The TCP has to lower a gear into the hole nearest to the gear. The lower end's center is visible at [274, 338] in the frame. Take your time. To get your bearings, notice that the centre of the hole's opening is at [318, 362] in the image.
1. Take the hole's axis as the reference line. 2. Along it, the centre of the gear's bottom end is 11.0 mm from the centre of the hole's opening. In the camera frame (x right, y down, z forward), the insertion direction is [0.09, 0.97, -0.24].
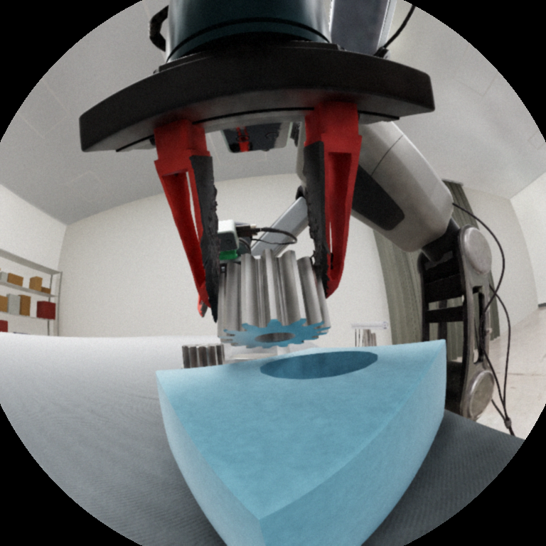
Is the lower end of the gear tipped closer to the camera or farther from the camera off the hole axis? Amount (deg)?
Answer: Closer, 17 deg

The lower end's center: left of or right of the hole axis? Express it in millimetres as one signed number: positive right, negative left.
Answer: -16

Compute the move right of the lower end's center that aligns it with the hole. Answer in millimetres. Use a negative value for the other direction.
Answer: 16

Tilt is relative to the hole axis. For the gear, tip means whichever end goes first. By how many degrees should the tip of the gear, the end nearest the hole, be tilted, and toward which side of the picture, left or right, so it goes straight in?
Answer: 2° to the left

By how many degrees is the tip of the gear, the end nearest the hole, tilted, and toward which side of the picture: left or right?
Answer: 2° to the right
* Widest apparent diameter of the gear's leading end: 113 px
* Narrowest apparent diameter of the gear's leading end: 27 px
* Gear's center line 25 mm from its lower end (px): [269, 280]
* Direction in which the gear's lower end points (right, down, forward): [0.08, 0.85, -0.52]
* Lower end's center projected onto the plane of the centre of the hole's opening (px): [277, 366]
